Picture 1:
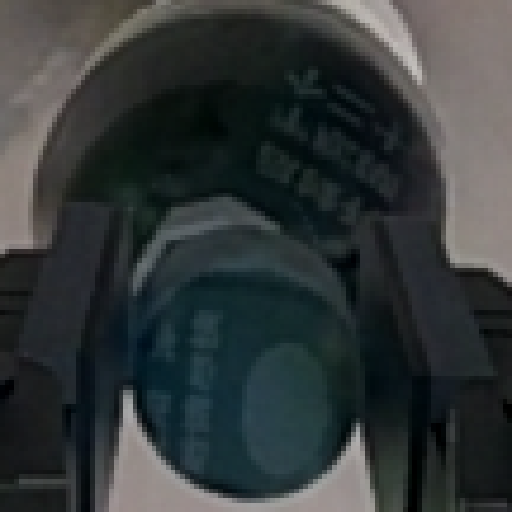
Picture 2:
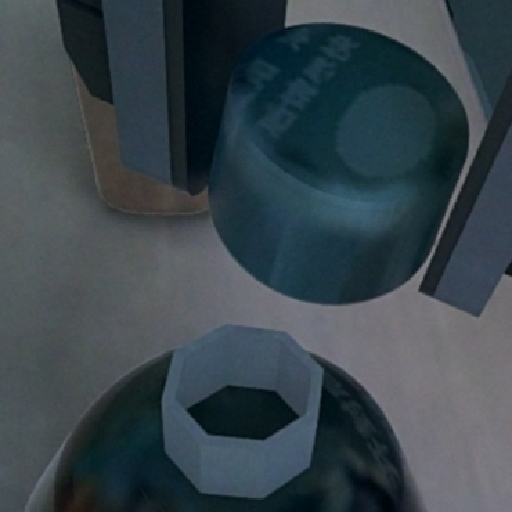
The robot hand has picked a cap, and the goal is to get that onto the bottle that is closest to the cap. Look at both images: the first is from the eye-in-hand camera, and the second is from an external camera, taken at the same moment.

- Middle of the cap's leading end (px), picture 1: x=241, y=335
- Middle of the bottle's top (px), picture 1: x=209, y=294
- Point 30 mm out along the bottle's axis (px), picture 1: x=183, y=378
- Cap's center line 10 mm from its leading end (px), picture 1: x=244, y=371
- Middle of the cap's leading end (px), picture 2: x=325, y=215
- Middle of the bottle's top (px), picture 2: x=245, y=384
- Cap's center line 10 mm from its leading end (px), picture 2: x=343, y=146
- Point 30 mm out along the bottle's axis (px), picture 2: x=254, y=209
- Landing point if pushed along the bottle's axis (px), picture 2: x=303, y=373
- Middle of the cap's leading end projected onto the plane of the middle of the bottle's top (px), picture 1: x=257, y=262
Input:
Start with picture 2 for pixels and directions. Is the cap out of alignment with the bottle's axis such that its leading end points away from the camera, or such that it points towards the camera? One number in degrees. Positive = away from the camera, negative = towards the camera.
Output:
+4
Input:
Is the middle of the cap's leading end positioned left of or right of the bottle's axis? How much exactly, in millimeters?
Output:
7.0 mm right
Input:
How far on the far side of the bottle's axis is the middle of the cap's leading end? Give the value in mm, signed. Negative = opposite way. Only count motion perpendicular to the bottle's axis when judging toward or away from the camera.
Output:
+2.3
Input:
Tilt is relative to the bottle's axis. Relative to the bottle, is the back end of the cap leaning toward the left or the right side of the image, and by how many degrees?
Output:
Toward the right side, 5 degrees
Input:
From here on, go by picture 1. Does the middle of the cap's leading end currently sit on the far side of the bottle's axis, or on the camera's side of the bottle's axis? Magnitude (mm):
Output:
5.7 mm to the camera's side
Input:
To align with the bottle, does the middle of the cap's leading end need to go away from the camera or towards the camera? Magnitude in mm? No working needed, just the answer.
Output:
5.7 mm away
